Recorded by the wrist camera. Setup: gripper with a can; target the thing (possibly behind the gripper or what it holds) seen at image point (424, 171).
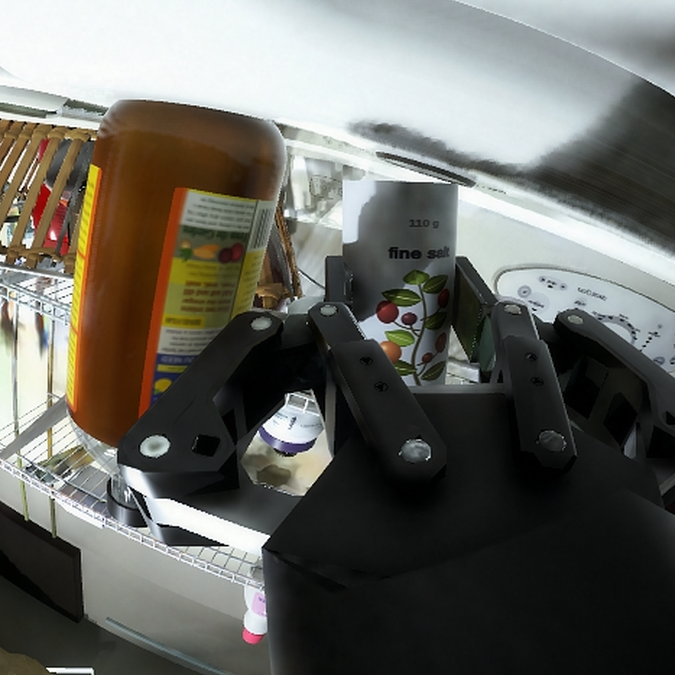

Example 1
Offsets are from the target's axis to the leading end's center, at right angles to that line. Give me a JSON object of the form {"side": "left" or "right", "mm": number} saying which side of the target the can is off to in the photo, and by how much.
{"side": "left", "mm": 7.5}

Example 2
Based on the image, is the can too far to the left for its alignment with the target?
Yes

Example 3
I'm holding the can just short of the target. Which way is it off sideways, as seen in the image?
Left.

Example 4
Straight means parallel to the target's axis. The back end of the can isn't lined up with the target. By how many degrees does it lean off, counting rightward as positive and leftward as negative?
+16°

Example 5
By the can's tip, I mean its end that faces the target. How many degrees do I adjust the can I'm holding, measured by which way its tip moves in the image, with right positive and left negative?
16°
